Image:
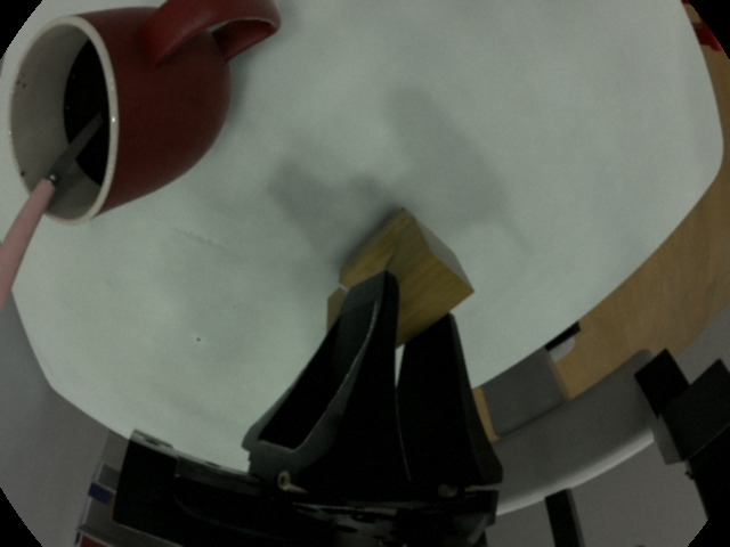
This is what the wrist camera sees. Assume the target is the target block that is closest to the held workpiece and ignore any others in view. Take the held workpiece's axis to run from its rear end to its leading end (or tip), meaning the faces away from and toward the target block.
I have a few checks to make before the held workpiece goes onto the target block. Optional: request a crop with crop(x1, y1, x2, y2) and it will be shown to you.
crop(250, 90, 540, 380)
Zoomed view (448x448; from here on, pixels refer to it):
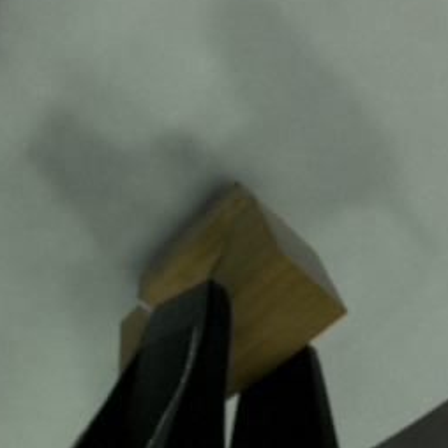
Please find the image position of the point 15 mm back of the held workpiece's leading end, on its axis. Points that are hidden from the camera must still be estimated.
(223, 321)
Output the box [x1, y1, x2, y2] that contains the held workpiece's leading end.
[119, 194, 316, 360]
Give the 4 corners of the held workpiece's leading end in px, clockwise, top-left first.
(119, 322), (253, 194), (316, 252), (185, 360)
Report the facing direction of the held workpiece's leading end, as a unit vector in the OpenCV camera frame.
[-0.08, -0.61, 0.79]
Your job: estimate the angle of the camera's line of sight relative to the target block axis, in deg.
35°
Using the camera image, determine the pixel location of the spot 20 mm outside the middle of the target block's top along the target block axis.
(217, 304)
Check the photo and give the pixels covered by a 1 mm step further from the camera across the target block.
2.2
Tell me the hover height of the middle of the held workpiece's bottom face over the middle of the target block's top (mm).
29.2 mm
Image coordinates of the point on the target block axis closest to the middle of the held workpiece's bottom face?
(219, 322)
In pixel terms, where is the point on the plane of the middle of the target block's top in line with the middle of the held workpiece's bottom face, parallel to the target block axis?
(209, 239)
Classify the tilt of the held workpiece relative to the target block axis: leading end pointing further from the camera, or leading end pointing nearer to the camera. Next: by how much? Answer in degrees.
nearer, 3°
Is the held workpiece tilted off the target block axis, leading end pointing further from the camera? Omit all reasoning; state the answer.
no
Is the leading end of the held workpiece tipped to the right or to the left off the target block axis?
left
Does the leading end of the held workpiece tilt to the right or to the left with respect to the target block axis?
left
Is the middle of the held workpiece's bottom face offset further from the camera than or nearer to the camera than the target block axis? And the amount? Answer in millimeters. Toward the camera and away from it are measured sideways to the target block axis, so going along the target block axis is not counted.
nearer, 13.7 mm
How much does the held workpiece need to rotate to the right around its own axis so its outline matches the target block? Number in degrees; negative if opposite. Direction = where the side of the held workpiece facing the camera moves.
-1
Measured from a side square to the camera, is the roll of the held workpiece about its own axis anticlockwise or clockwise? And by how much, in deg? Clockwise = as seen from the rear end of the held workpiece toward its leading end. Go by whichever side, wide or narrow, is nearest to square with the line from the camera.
anticlockwise, 35°
